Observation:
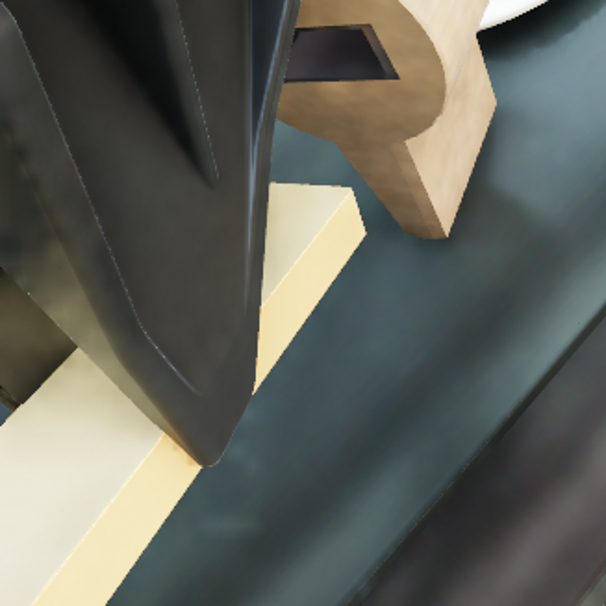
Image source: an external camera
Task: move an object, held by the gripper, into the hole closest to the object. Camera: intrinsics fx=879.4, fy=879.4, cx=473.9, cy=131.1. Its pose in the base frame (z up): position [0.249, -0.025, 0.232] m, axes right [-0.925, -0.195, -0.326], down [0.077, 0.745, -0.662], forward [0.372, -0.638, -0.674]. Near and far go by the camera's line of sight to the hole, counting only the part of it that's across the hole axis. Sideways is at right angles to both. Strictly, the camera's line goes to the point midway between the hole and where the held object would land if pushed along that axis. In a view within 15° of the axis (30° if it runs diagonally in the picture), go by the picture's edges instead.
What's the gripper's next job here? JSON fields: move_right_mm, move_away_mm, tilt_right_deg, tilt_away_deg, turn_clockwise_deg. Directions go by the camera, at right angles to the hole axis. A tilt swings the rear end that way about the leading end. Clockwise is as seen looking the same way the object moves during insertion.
{"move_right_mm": -10.6, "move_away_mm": -3.9, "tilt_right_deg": 10, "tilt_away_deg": 13, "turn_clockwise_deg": -2}
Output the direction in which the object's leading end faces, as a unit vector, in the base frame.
[-0.07, -0.96, -0.28]
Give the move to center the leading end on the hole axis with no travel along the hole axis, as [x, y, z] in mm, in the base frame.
[4.8, -0.5, 10.2]
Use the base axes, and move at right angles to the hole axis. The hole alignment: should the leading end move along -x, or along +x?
+x
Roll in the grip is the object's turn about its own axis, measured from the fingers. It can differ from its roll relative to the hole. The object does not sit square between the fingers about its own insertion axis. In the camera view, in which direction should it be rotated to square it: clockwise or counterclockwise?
Counterclockwise
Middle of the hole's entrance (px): [314, 55]
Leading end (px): [301, 205]
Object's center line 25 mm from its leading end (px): [220, 302]
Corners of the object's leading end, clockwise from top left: [235, 180], [354, 187], [368, 231], [252, 222]
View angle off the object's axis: 50°
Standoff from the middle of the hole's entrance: 27.6 mm
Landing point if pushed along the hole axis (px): [358, 92]
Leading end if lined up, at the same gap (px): [250, 168]
